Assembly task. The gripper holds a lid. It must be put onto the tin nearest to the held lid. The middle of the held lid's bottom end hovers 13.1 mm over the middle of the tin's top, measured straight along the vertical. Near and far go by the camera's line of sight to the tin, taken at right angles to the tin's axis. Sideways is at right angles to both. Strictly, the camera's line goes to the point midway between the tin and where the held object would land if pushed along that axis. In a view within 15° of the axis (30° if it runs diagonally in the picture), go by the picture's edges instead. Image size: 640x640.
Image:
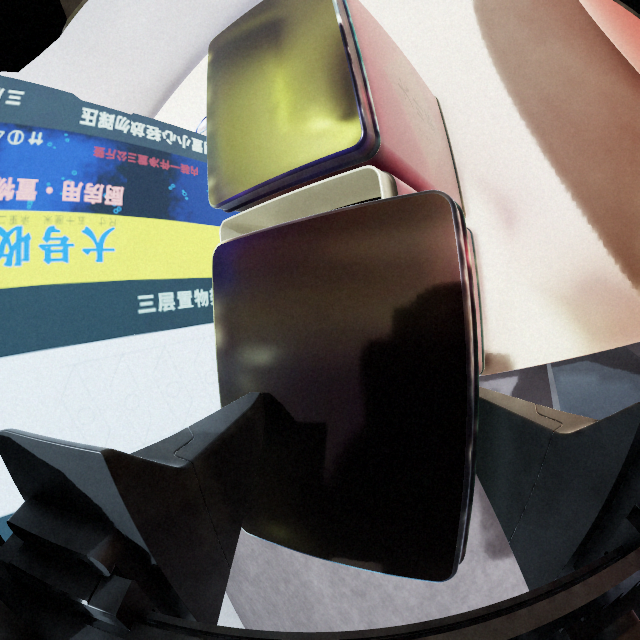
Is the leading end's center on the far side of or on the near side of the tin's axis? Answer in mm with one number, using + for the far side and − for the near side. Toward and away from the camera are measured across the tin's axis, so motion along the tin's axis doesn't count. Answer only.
-16.6
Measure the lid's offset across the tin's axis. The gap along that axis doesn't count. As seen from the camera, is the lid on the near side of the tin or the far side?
near
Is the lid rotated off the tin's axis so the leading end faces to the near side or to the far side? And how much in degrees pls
9 deg to the far side
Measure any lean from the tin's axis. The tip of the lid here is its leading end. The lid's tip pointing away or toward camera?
away
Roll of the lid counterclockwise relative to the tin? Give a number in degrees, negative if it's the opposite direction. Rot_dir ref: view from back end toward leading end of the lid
0
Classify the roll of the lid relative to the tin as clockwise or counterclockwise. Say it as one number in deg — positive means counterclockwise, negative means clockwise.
0
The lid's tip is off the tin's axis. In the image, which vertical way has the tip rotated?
Down
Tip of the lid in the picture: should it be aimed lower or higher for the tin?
higher
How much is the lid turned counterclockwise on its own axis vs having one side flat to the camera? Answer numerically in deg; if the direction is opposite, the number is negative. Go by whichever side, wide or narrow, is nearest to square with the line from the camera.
-27
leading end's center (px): x=335, y=402
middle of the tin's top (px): x=298, y=340
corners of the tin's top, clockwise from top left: x=217, y=221, x=379, y=160, x=410, y=494, x=249, y=452
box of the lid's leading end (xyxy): [227, 193, 462, 569]
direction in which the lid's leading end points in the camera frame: [0.49, -0.01, 0.87]
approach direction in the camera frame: [0.59, -0.12, 0.80]
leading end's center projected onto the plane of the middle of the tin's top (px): x=355, y=391
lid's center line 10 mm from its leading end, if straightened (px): x=318, y=412
